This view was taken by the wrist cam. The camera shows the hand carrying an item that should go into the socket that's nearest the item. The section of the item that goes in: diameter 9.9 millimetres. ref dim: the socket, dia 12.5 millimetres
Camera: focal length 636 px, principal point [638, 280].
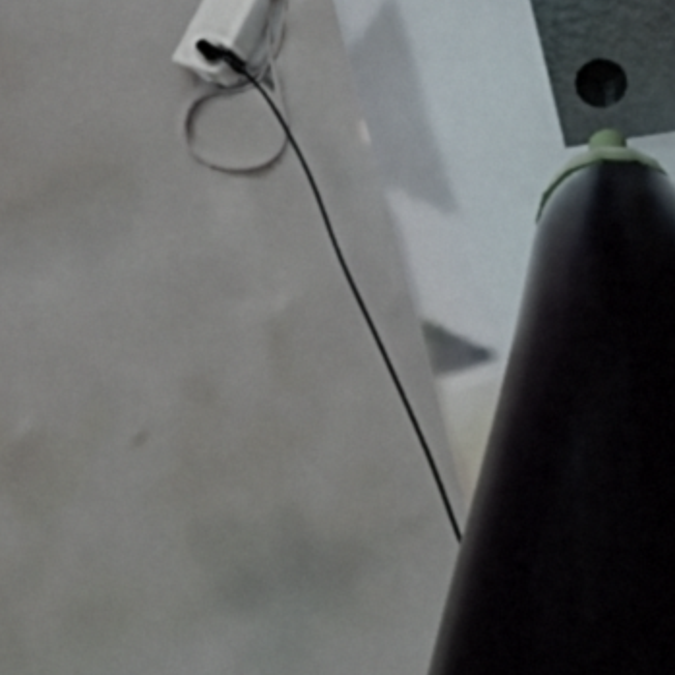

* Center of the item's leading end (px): [607, 146]
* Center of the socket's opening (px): [601, 83]
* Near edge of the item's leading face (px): [606, 129]
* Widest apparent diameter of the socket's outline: 53 px
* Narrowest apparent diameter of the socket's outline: 49 px
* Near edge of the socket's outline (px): [599, 58]
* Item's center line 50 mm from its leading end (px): [617, 324]
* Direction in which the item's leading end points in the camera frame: [-0.06, -0.70, 0.71]
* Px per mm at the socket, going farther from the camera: 4.0
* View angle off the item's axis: 32.9 degrees
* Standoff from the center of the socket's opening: 23 mm
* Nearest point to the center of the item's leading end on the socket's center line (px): [604, 135]
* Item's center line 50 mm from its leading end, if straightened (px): [621, 319]
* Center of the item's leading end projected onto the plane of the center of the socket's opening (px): [604, 95]

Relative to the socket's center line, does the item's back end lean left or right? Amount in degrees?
Left, 0.6 degrees

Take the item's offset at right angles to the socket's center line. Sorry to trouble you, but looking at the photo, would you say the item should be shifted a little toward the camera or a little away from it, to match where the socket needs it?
toward

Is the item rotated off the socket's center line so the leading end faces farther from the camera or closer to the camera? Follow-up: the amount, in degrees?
Closer, 1.3 degrees
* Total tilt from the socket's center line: 1.4 degrees
